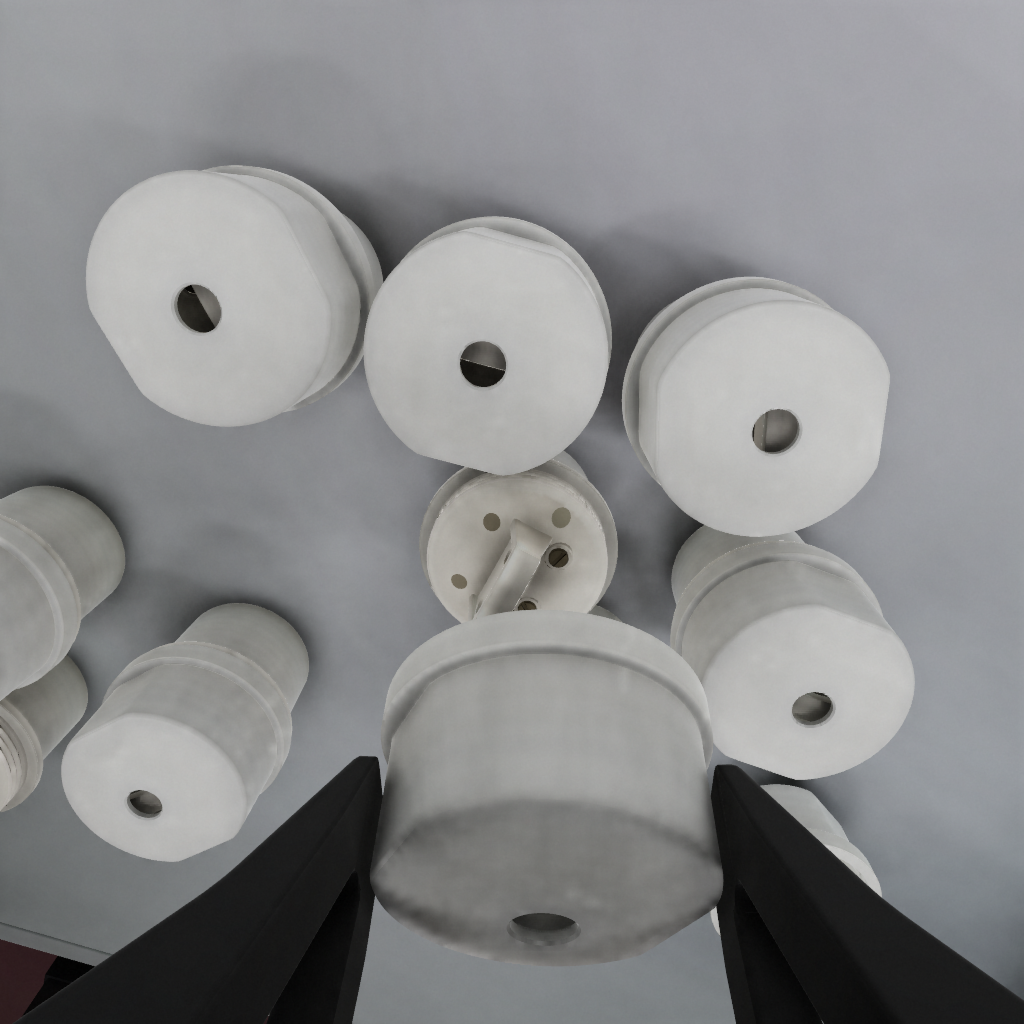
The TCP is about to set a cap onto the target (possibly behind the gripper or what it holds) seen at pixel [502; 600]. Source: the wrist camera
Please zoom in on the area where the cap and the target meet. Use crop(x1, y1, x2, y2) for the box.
crop(280, 424, 880, 1024)
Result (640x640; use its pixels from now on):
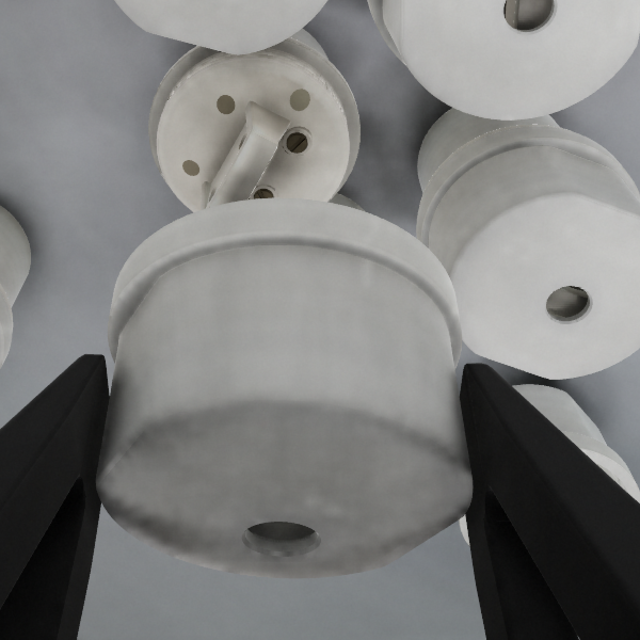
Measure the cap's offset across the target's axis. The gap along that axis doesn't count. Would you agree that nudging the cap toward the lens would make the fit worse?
Yes
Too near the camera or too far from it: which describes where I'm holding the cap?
Too near the camera.
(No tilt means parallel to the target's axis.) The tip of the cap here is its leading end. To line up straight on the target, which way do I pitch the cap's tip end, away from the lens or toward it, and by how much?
Away from the lens, 16°
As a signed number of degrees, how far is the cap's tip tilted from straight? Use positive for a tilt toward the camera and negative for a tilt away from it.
+16°
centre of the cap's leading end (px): (283, 316)
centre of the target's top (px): (236, 188)
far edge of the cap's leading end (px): (271, 408)
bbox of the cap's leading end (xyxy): [114, 195, 455, 408]
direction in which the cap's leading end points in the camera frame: [0.04, -0.61, 0.79]
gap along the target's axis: 39.5 mm
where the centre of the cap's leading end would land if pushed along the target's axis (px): (284, 189)
